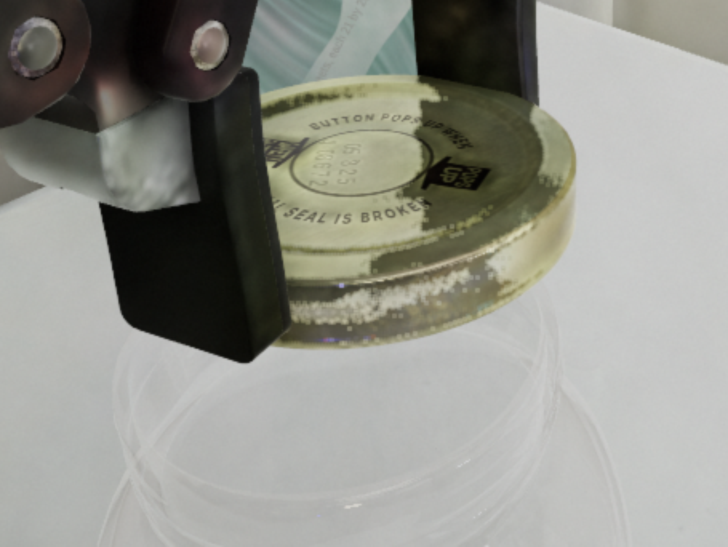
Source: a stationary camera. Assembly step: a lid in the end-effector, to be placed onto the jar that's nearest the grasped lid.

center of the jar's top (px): (342, 328)
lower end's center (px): (369, 216)
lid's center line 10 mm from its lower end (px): (364, 160)
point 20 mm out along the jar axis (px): (327, 212)
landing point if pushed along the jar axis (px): (371, 237)
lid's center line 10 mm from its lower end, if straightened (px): (363, 163)
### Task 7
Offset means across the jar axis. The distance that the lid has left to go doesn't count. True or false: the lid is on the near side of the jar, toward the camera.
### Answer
False
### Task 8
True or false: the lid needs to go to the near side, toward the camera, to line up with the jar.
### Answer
True
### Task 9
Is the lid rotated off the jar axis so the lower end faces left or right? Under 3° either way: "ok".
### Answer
ok
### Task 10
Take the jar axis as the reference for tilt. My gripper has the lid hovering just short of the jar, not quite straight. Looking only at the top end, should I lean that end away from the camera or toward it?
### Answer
Toward the camera.
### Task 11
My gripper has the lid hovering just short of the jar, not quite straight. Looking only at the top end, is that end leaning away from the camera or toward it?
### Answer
Away from the camera.
